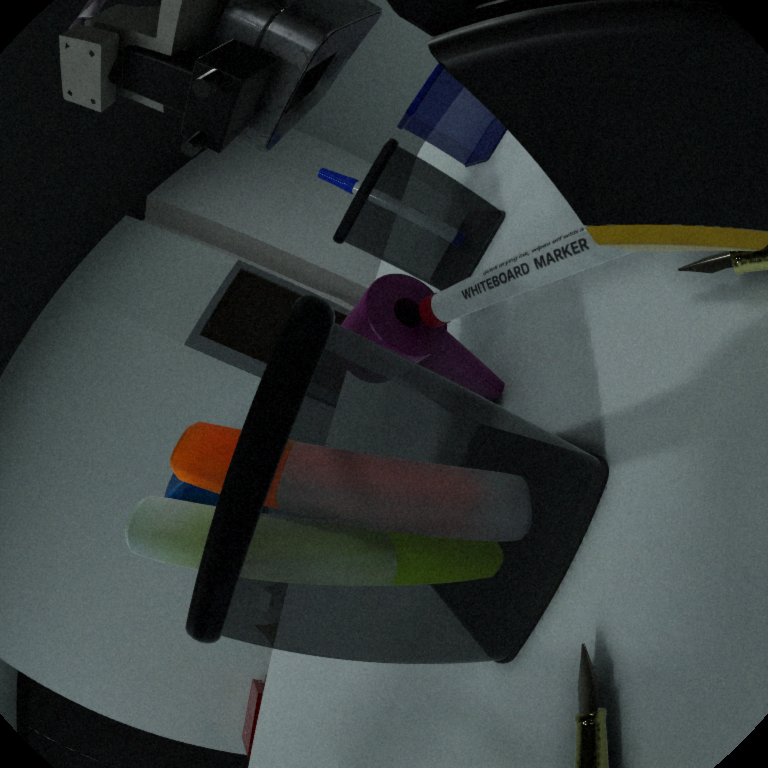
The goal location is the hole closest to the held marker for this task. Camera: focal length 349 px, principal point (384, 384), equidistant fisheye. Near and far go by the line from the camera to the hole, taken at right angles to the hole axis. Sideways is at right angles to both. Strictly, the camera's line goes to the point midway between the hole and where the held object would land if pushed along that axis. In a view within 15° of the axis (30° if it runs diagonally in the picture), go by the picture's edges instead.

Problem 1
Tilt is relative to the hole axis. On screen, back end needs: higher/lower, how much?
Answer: Higher, 10.8°

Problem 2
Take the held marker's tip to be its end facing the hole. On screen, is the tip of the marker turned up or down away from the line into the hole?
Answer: up

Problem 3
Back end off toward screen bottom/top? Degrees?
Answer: Toward screen bottom, 10.8°

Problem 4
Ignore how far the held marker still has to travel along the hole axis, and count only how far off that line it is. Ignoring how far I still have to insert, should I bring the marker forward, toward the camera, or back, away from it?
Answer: I should bring it forward.

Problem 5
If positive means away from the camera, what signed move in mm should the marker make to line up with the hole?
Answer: -3.7 mm

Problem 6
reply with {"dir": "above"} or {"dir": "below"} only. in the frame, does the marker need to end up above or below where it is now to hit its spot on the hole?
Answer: {"dir": "above"}

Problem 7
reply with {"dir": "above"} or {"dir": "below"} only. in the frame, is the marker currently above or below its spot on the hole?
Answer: {"dir": "below"}

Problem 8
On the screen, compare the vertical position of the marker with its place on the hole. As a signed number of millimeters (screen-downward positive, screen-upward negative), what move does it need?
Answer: -6.1 mm
